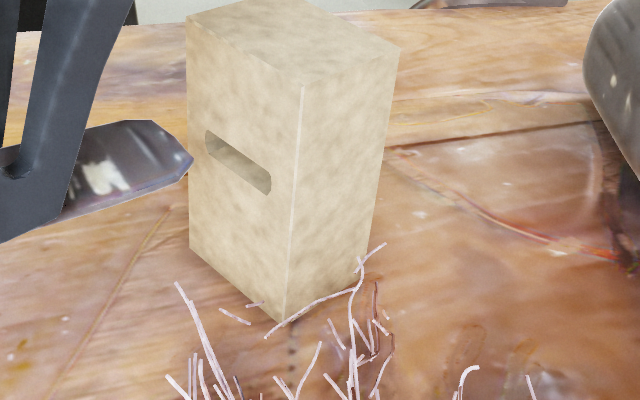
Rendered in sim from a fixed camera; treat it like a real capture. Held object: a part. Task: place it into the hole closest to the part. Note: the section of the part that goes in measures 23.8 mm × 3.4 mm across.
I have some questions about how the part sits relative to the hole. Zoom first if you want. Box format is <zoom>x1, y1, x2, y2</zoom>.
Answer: <zoom>0, 0, 350, 350</zoom>
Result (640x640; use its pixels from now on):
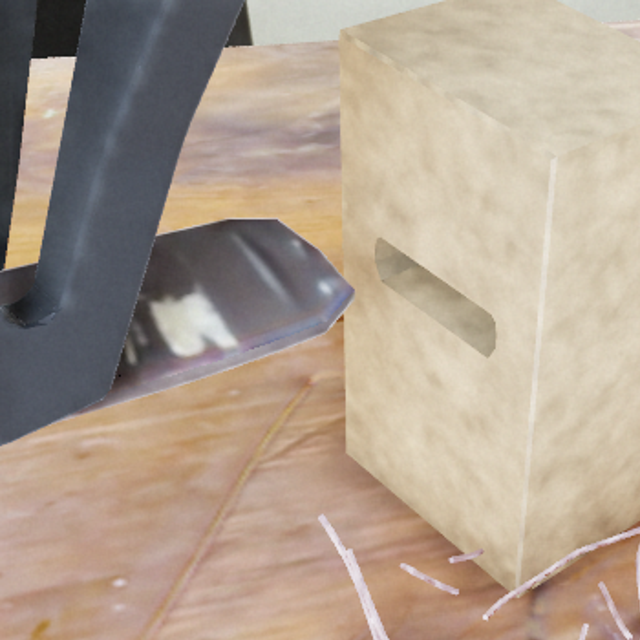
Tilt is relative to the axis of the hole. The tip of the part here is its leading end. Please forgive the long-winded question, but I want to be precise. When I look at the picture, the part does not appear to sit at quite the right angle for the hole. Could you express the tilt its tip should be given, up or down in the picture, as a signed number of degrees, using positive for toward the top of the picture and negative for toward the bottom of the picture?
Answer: +5°
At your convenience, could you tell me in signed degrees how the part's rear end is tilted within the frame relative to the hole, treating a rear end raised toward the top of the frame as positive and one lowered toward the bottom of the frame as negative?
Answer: +5°
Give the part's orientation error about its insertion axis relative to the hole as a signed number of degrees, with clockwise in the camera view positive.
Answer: 13°
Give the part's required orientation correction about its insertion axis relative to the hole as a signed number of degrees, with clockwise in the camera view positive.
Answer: -13°
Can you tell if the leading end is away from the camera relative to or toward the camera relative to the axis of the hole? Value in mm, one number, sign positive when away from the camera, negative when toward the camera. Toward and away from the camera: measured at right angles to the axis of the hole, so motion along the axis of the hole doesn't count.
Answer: -8.1
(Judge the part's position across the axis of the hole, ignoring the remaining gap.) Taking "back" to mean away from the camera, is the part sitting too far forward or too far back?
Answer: too far forward
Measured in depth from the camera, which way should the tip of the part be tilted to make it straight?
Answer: Toward the camera
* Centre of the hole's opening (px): [433, 296]
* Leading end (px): [327, 264]
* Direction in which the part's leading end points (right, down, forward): [0.70, -0.28, 0.66]
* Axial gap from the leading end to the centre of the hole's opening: 18.7 mm
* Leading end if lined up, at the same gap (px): [331, 341]
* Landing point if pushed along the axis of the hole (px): [434, 222]
